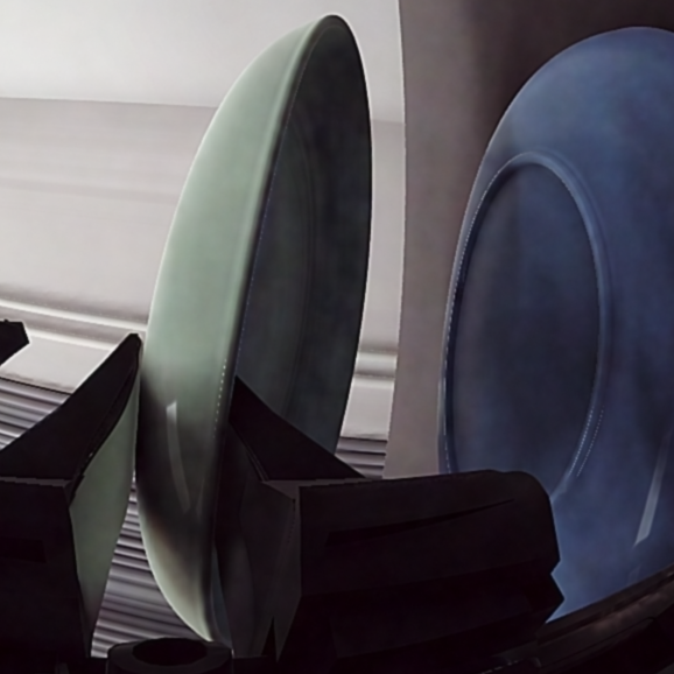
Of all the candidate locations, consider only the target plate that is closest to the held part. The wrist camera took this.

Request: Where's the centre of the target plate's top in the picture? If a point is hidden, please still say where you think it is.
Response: (501, 347)

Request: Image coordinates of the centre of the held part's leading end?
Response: (331, 340)

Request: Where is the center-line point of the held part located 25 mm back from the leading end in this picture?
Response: (257, 329)

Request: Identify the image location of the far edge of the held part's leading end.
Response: (358, 344)

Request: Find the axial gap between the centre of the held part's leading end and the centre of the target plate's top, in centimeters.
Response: 5.3 cm

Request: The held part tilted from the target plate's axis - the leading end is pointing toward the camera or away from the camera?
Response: toward

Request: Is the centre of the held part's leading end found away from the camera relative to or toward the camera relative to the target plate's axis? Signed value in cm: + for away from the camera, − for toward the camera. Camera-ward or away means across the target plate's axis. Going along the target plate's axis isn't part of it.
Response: 1.2

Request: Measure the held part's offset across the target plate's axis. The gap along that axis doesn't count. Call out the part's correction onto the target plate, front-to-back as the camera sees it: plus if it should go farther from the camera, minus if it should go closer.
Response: -12 mm

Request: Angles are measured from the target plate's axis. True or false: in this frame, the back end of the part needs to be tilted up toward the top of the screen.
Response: False

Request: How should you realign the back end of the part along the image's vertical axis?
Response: Tilt it down

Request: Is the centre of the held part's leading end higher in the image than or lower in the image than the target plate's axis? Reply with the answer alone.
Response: lower
